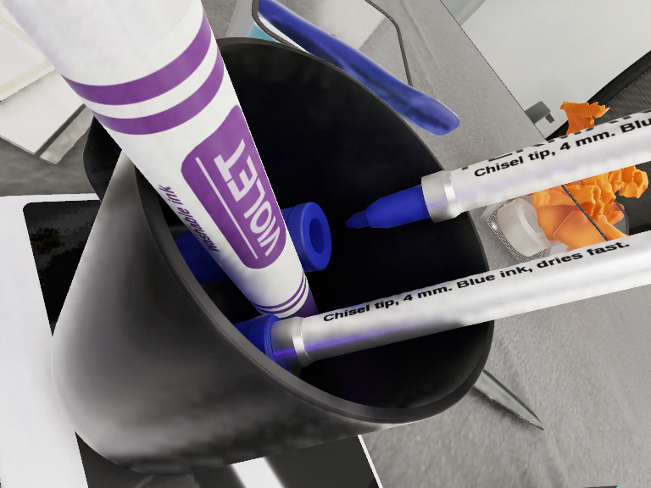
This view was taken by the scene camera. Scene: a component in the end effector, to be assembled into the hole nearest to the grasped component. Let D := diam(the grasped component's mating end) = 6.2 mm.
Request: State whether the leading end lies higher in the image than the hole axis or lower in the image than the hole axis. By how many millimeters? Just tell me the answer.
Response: Higher, 1.8 mm
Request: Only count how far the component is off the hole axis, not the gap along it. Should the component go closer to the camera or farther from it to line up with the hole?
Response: Closer
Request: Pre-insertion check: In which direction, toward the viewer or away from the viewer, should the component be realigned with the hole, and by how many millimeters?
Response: Toward the viewer, 2.2 mm
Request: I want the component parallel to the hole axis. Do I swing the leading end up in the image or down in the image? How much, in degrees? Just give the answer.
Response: Up, 6 deg
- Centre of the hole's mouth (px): (317,235)
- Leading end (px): (346,224)
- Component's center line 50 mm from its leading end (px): (544,167)
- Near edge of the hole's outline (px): (310,237)
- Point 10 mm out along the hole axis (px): (351,230)
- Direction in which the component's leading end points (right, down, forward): [-0.89, 0.24, 0.39]
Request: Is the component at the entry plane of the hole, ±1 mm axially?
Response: No
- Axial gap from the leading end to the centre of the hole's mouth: 8.1 mm
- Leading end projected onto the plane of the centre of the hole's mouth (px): (319,229)
